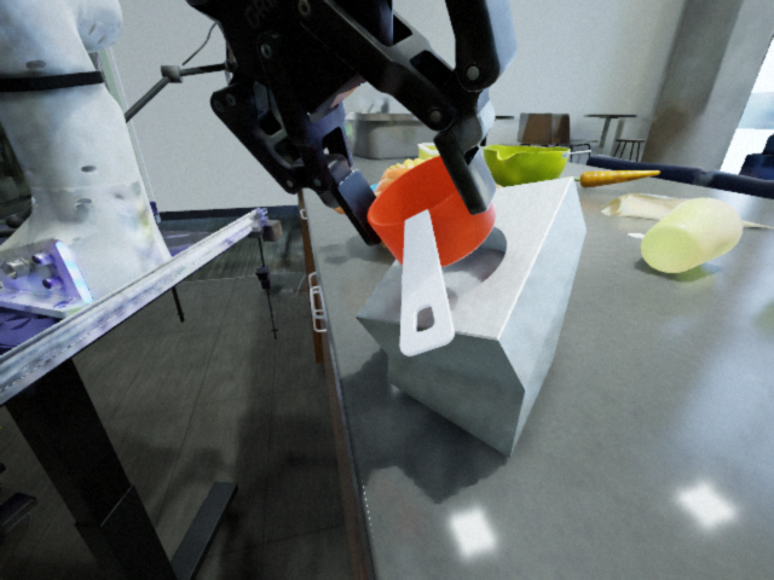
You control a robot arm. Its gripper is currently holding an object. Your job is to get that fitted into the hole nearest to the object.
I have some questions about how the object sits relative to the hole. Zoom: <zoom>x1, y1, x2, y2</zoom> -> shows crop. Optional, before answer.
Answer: <zoom>340, 150, 570, 380</zoom>
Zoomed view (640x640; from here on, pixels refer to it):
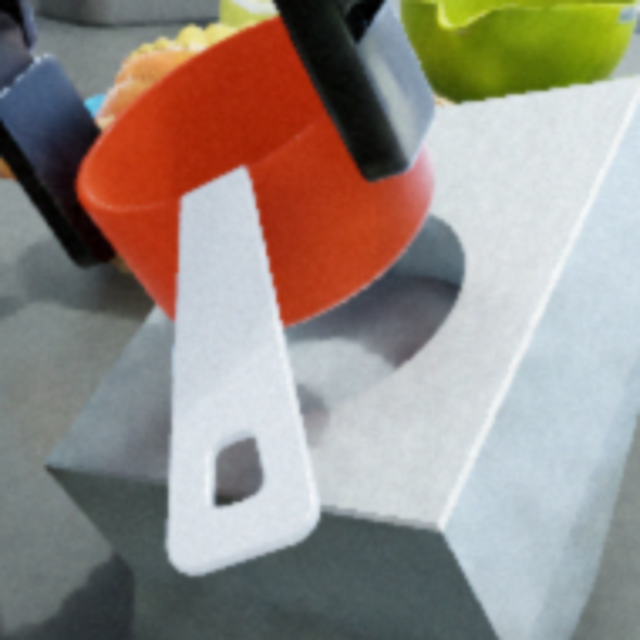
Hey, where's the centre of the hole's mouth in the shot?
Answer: [308, 306]
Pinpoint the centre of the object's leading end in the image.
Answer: [296, 244]
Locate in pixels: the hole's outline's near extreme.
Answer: [355, 395]
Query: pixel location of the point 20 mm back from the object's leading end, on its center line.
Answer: [252, 162]
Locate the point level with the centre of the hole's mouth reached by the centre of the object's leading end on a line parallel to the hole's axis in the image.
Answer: [318, 286]
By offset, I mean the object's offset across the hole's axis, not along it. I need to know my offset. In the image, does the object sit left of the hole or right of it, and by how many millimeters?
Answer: Right of it, 4 mm
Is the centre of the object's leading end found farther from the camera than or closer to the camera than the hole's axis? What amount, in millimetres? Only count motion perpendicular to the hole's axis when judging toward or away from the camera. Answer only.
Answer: 5 mm farther
